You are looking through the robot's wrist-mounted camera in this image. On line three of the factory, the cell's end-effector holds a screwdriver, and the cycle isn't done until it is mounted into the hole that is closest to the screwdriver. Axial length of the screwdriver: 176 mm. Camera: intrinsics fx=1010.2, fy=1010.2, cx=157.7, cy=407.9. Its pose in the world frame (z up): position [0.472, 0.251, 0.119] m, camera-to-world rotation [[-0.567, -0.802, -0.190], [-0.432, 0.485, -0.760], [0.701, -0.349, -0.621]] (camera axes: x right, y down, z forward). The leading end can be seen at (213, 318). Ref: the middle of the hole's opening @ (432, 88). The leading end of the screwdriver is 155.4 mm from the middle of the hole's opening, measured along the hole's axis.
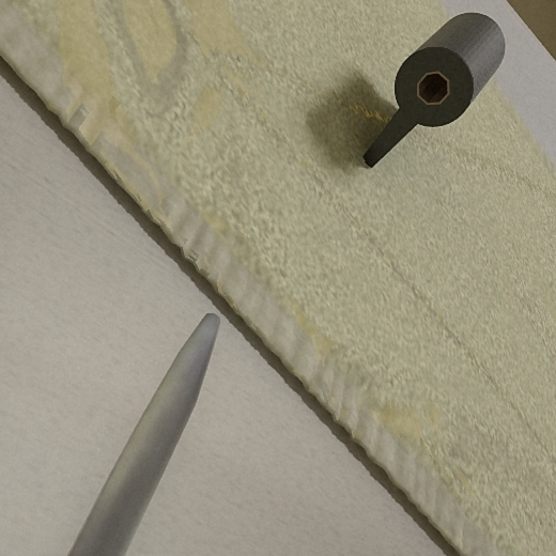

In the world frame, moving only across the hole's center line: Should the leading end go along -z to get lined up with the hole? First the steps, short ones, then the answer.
Move right ≈ -1.4 mm, along [-0.63, 0.00, 0.78]
Move toward the bottom of the picture ≈ 3.4 mm, along [-0.78, 0.00, -0.63]
z: -1.4 × 0.78 + 3.4 × -0.63 = -3.2 mm
Answer: Yes
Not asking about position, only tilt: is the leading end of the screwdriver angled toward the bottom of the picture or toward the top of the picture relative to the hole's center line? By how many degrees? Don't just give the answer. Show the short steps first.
Leading end at (213, 318)
30 mm back along its center line: (141, 457)
If it were straight, that would be at (121, 416)
The difference has a component of 40.0 px toward the bottom of the picture
At about 6.39 px/mm, that's 40.0 / 6.39 = 6.3 mm
Its tail end leans asin(6.3 / 30) = 12° that way, so its leading end points toward the top of the picture
Answer: 12° up
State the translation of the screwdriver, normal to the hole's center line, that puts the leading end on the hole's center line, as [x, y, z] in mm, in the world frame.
[-1.8, 0.0, -3.2]
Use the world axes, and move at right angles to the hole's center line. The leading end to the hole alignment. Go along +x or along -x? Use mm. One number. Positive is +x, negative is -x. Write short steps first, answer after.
Move right ≈ -1.4 mm, along [-0.63, 0.00, 0.78]
Move toward the bottom of the picture ≈ 3.4 mm, along [-0.78, 0.00, -0.63]
x: -1.4 × -0.63 + 3.4 × -0.78 = -1.8 mm
Answer: -1.8
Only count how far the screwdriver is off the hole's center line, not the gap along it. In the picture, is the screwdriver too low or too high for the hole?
It's too high in the picture.
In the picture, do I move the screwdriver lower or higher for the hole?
Move it lower in the picture.
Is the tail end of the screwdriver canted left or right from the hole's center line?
Right
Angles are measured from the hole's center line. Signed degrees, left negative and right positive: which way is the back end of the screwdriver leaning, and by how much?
+5°
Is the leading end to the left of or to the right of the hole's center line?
Right
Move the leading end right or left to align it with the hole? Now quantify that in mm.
1.4 mm left
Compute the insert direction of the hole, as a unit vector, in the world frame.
[0.00, -1.00, 0.00]
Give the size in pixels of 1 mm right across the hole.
3.7
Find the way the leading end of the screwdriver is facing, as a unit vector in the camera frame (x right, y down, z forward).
[0.35, -0.67, 0.66]
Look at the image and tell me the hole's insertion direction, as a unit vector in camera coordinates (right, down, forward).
[0.43, -0.49, 0.76]
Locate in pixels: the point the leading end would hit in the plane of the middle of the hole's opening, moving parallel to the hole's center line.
(440, 75)
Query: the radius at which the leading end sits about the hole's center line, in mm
3.7
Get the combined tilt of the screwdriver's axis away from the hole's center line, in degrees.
13
